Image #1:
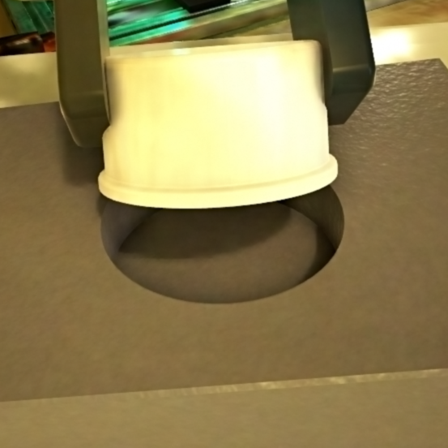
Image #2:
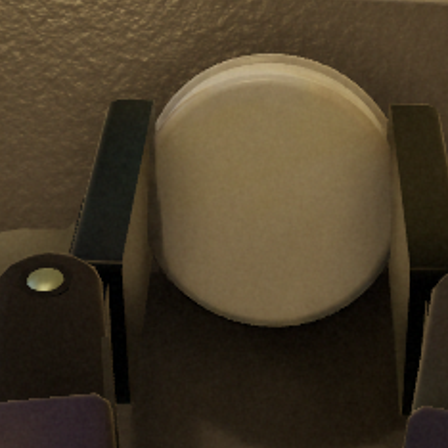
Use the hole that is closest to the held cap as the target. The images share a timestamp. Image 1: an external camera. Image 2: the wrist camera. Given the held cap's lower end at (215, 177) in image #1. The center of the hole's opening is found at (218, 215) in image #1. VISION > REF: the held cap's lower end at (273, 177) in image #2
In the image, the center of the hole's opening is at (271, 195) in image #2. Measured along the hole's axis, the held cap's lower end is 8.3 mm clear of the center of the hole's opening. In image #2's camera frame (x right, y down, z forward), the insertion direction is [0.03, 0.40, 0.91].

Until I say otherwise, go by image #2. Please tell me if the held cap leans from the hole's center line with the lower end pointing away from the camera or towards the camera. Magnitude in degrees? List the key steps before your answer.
Lower end at (273, 177)
20 mm back along its center line: (271, 201)
If it were straight, that would be at (278, 135)
The difference has a component of 62.0 px towards the camera
At about 7.34 px/mm, that's 62.0 / 7.34 = 8.4 mm
Its tail end leans asin(8.4 / 20) = 25° that way, so its lower end points away from the camera
So: Away, 25°

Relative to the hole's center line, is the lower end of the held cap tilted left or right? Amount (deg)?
0°

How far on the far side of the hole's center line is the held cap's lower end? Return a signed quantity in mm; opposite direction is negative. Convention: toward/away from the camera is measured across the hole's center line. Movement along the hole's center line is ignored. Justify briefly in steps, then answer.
Image #2: lower end at (273, 177), hole at (271, 195)
Image #1: lower end at (215, 177), hole at (218, 215)
Let g be the gap along the axis, d the offset away from image #2's camera, and s the offset to the right in image #2
s ≈ 0.0 mm
In image #2 it looks 2.6 mm out along the axis: 0.26 g + 0.96 d = 2.6
In image #1 it looks 6.0 mm out along the axis: 0.75 g - 0.66 d + 0.01 s = 6.0
Solving: g = 8.4 mm, d = 0.4 mm
So: 0.4
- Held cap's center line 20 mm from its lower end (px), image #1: (206, 52)
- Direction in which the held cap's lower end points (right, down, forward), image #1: [0.09, 0.98, 0.19]
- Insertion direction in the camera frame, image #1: [0.13, 0.80, 0.58]
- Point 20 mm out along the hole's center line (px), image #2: (275, 156)
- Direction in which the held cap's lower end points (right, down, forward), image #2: [0.09, -0.02, 1.00]
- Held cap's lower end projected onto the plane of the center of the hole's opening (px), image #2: (271, 192)
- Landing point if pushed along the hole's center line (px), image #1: (218, 216)
